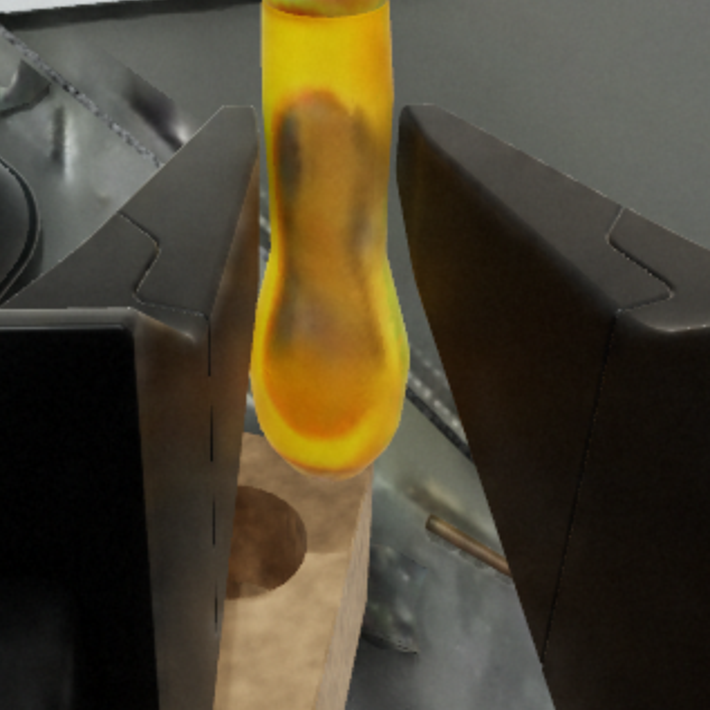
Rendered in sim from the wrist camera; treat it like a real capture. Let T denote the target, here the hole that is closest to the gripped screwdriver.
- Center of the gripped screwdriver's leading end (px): [326, 450]
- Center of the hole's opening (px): [231, 536]
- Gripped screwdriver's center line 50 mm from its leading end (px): [332, 127]
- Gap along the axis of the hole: 19.8 mm
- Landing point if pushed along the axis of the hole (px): [322, 564]
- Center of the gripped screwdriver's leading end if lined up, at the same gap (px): [231, 425]
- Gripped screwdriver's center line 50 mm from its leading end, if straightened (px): [339, 111]

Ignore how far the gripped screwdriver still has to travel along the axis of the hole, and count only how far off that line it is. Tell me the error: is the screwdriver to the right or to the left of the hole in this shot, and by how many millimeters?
To the right, 13.6 millimeters

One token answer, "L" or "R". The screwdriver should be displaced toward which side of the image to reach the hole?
L

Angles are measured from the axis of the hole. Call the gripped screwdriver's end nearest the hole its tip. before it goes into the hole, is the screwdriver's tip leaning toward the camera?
no

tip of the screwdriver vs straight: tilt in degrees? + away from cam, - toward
+6°

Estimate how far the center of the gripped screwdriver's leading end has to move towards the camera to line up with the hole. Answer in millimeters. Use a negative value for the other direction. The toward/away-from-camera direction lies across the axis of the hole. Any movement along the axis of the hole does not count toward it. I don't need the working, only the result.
-4.5

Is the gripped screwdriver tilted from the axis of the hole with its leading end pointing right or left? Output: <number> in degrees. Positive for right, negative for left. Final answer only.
1
